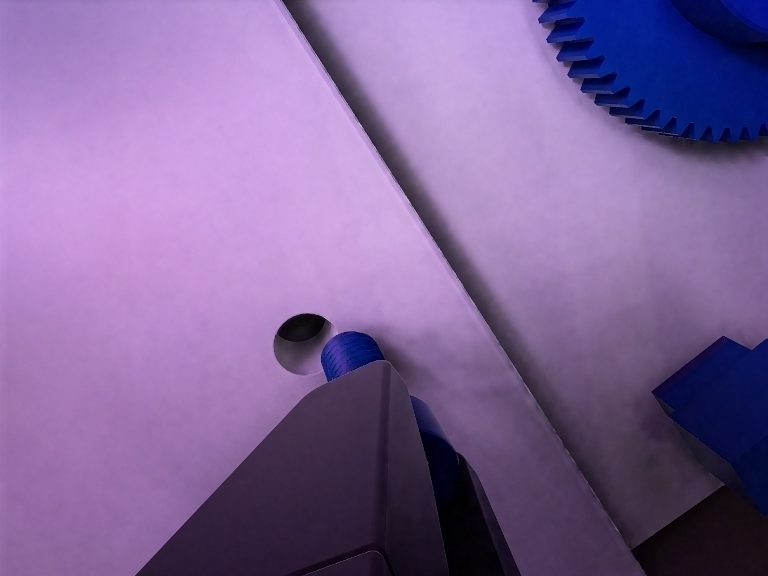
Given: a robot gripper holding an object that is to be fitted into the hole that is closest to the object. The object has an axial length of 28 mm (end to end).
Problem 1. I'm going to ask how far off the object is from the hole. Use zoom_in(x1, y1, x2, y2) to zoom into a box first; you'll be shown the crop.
zoom_in(260, 230, 500, 470)
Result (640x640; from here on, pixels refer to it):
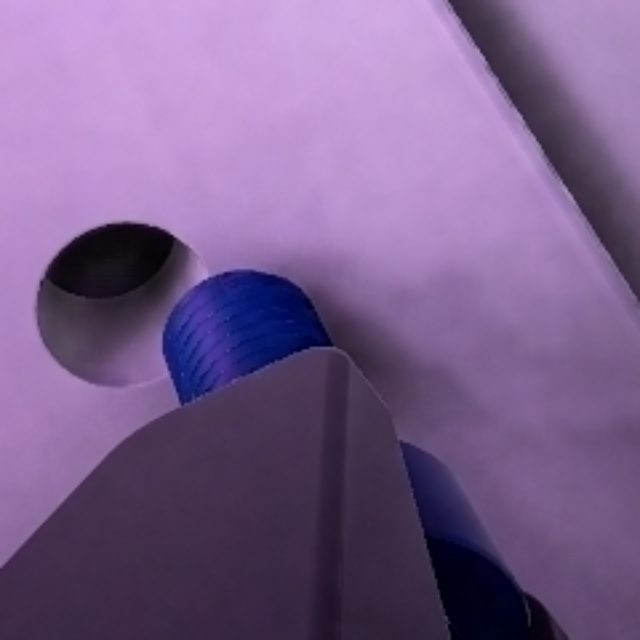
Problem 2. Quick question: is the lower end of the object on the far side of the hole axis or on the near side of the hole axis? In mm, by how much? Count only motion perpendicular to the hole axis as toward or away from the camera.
2.8 mm to the far side
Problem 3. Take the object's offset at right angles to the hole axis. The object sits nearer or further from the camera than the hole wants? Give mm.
Further, 2.8 mm.
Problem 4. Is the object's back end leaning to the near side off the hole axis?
no
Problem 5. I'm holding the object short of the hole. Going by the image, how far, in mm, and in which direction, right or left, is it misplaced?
5.0 mm, right
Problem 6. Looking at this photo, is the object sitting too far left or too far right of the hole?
It's sitting too far right.
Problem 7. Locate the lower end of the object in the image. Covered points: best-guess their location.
x=239, y=334
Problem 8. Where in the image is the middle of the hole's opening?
x=125, y=306
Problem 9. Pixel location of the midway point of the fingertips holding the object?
x=320, y=520
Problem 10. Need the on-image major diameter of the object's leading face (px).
158
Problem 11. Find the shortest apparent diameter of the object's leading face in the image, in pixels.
135
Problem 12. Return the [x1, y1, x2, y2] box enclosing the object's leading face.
[161, 263, 316, 404]
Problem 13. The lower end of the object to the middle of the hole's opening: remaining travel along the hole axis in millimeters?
2.3 mm
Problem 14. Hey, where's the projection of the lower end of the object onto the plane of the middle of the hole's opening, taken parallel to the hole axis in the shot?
x=233, y=319
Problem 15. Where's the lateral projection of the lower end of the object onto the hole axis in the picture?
x=129, y=322
